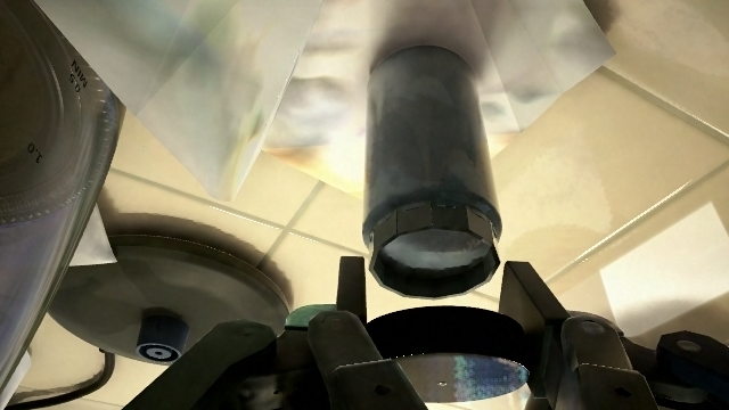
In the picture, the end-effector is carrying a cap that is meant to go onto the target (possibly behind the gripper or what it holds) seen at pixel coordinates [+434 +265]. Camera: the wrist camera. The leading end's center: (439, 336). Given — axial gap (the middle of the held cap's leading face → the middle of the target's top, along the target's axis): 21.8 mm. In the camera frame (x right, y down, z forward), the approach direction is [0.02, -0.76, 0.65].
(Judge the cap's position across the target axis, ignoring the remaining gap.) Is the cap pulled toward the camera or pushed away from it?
pushed
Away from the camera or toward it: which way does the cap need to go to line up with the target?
toward
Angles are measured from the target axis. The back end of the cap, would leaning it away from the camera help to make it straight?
No
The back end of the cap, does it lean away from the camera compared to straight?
Yes
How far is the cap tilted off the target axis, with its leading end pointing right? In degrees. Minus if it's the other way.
1
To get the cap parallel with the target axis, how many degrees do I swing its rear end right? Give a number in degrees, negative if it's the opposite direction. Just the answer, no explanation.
1
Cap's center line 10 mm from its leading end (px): (441, 374)
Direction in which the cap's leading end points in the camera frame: [0.02, -0.84, 0.54]
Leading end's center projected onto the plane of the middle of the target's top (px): (434, 269)
